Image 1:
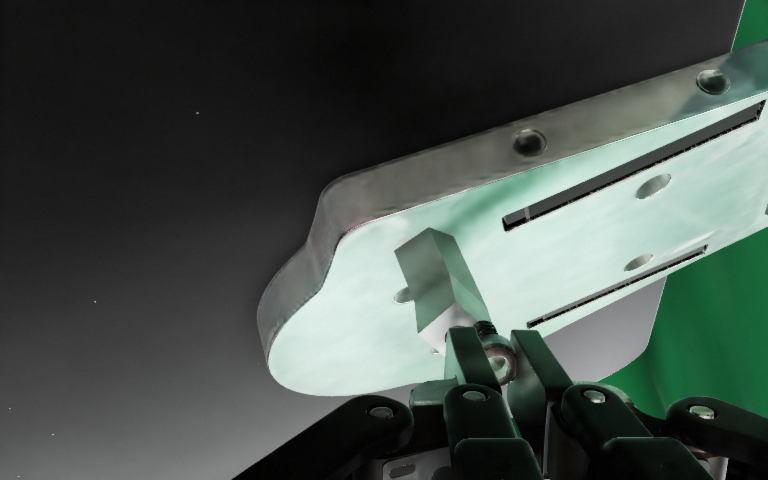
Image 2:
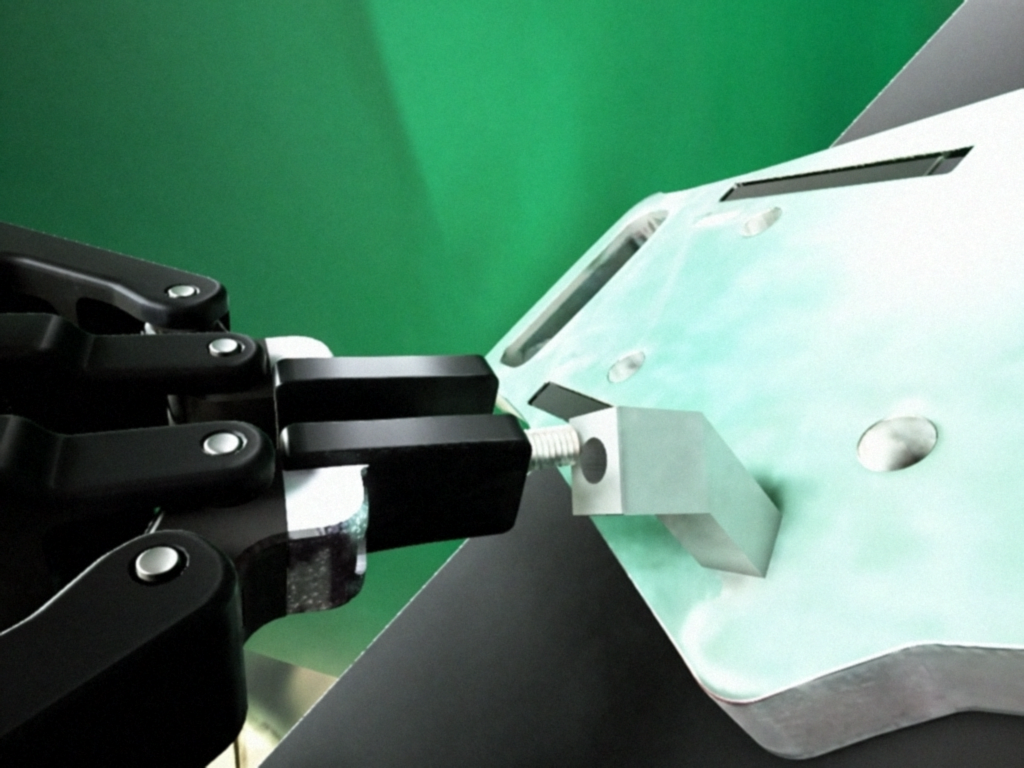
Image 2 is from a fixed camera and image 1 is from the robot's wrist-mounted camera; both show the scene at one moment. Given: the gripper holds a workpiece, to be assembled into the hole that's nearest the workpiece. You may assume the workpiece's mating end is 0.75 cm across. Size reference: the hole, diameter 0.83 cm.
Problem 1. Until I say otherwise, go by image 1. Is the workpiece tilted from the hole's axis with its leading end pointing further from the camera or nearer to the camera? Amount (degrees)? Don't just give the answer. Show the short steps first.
If it were straight, the workpiece would be seen about 32° from end-on
It's seen about 23° from end-on
Its rear end leans 32 - 23 = 9° nearer to the camera, so its leading end points further from the camera
Final answer: further, 9°
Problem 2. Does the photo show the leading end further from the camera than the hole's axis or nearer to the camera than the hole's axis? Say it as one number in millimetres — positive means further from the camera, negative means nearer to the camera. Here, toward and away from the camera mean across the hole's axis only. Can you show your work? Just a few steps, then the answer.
Image 1: leading end at (483, 332), hole at (458, 337)
Image 2: leading end at (569, 445), hole at (593, 460)
Let g be the gap along the axis, d the offset away from image 1's camera, and s the offset to the right in image 1
s ≈ 7.3 mm
In image 1 it looks -0.1 mm out along the axis: 0.53 g + 0.85 d - 0.03 s = -0.1
In image 2 it looks 4.5 mm out along the axis: 0.82 g - 0.23 d + 0.52 s = 4.5
Solving: g = 0.8 mm, d = -0.3 mm
Final answer: -0.3
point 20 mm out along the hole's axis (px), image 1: (467, 377)
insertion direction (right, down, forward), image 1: [0.00, -0.38, 0.92]
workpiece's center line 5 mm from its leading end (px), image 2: (545, 448)
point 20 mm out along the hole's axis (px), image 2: (492, 458)
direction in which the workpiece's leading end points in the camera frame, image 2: [0.92, -0.08, 0.39]
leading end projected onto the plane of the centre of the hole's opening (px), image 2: (572, 445)
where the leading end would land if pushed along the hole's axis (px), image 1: (483, 331)
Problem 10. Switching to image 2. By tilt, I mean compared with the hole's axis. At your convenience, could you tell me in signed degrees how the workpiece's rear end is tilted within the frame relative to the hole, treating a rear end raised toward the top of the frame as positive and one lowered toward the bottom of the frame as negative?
-8°
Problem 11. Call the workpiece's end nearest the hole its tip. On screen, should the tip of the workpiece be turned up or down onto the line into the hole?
down
